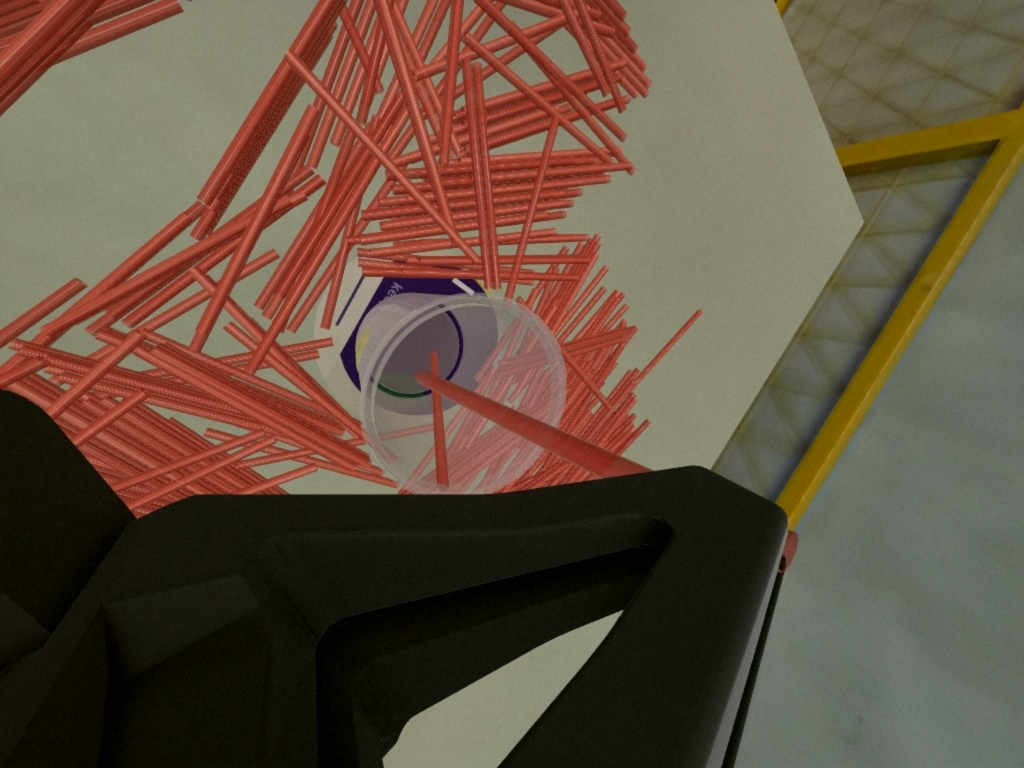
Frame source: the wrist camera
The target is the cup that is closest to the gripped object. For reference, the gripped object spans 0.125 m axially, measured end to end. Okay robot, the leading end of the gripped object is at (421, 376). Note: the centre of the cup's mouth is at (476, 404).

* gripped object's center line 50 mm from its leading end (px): (489, 408)
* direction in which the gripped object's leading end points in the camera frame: [-0.57, -0.20, 0.80]
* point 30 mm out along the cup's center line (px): (505, 430)
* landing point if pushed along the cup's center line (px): (420, 375)
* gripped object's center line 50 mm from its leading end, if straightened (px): (464, 423)

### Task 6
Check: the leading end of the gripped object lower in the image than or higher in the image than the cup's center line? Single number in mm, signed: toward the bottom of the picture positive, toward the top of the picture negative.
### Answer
-16

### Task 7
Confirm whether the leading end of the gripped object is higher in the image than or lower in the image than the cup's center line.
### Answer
higher

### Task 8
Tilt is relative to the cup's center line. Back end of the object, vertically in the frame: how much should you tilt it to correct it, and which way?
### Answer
3°, down

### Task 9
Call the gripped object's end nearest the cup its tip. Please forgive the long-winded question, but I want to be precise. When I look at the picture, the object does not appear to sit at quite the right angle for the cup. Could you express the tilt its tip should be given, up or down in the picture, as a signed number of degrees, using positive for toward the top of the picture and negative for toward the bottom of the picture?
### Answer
+3°

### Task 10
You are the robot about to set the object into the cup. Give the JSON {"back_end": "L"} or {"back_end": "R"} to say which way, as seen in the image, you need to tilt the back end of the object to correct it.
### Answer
{"back_end": "L"}

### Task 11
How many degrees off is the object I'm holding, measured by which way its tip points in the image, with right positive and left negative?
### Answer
-9°
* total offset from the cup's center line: 28 mm
